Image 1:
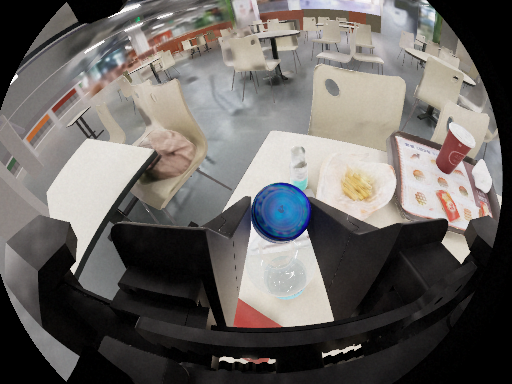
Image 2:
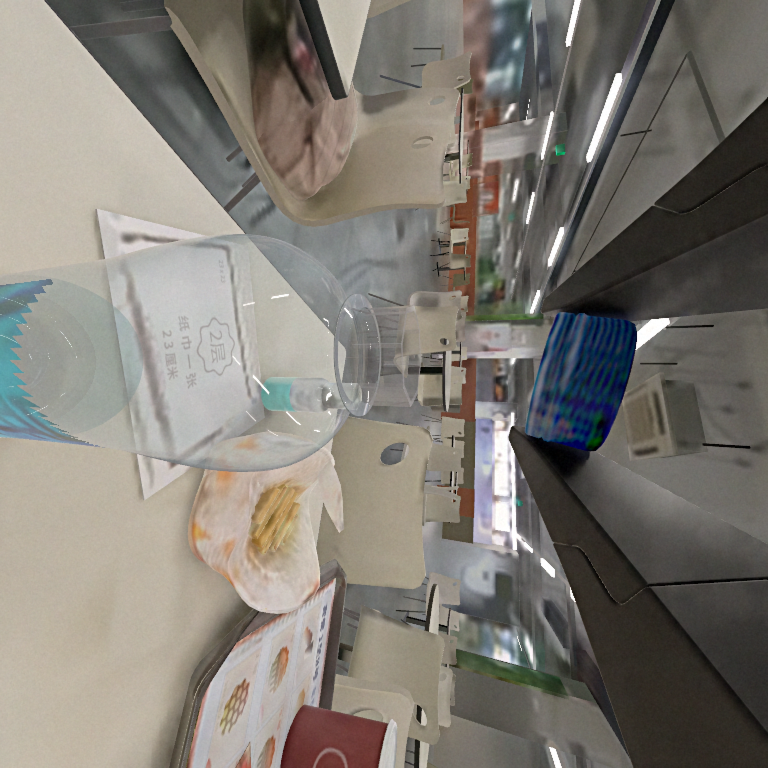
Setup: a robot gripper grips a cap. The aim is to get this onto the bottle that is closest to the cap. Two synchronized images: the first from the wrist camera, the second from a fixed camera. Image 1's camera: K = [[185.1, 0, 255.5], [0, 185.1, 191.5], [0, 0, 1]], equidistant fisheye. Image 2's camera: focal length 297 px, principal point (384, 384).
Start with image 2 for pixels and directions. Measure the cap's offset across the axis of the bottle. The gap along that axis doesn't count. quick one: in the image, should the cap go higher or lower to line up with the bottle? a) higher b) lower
a
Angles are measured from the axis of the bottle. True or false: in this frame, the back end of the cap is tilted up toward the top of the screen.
False
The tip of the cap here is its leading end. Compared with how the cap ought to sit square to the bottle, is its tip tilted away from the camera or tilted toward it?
Away from the camera
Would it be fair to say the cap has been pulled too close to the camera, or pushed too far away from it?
pushed
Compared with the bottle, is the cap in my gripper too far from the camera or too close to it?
It's too far from the camera.
